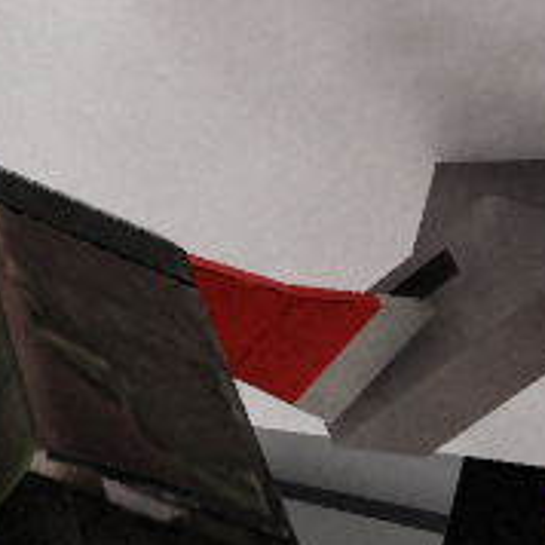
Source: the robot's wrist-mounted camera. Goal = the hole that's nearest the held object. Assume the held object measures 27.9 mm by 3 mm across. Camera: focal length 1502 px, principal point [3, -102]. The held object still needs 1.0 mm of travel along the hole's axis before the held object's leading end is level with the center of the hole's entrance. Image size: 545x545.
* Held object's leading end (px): [378, 363]
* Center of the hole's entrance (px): [389, 307]
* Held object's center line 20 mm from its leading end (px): [299, 341]
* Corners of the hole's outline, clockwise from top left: [324, 341], [446, 247], [459, 271], [335, 366]
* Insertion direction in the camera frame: [0.77, 0.28, 0.57]
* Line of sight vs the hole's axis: 38 deg
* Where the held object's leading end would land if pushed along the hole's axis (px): [382, 363]
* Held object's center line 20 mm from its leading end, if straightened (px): [300, 349]
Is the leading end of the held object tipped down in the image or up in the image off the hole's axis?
Down
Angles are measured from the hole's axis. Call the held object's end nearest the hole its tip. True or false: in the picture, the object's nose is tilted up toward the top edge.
False
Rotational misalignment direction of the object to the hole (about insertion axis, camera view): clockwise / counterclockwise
counterclockwise
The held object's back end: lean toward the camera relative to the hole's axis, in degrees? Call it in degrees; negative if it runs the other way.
-1
